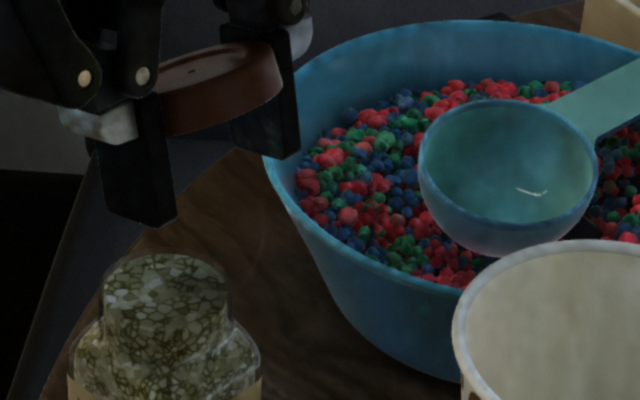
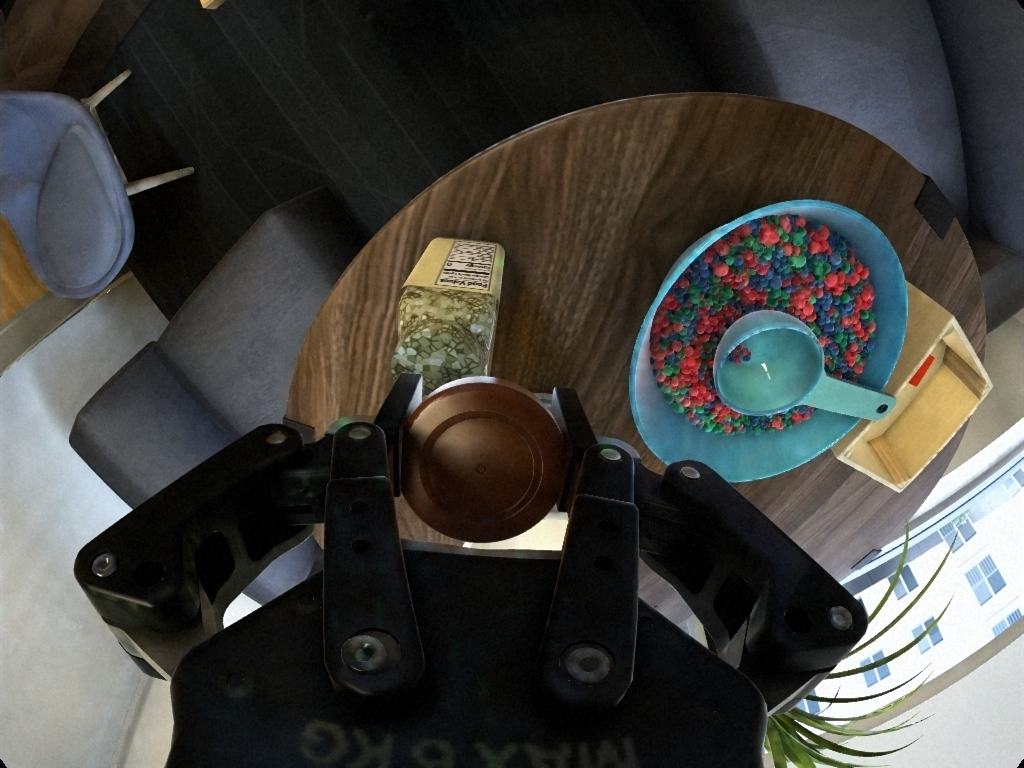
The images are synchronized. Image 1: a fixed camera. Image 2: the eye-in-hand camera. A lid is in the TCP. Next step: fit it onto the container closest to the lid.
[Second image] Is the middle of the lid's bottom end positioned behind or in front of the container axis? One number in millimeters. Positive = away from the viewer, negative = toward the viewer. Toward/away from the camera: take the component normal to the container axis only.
-9.2
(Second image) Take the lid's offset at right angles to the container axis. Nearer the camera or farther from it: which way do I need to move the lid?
Farther from it.
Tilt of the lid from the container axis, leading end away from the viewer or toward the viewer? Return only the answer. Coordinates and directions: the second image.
Away
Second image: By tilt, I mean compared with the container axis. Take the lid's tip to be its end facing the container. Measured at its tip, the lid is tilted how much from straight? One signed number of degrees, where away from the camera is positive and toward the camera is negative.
+26°
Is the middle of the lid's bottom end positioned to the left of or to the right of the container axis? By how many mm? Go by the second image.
Right, 20.1 mm
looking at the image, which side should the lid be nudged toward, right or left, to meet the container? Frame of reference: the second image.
left
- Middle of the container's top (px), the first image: (165, 287)
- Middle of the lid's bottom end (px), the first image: (204, 109)
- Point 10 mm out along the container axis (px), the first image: (165, 258)
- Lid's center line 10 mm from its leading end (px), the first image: (192, 74)
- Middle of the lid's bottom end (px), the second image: (482, 455)
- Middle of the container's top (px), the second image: (433, 374)
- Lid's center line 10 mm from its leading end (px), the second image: (481, 467)
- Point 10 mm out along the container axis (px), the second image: (429, 390)
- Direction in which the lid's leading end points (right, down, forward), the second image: [-0.04, -0.16, 0.99]
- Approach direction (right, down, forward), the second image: [0.02, -0.58, 0.81]
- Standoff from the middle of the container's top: 45.4 mm
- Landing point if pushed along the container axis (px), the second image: (491, 365)
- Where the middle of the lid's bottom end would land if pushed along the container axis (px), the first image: (202, 244)
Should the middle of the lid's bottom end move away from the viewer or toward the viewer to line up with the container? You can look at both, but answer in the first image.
Toward
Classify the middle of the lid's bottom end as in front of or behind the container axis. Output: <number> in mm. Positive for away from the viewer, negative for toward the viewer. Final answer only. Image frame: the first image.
19.7
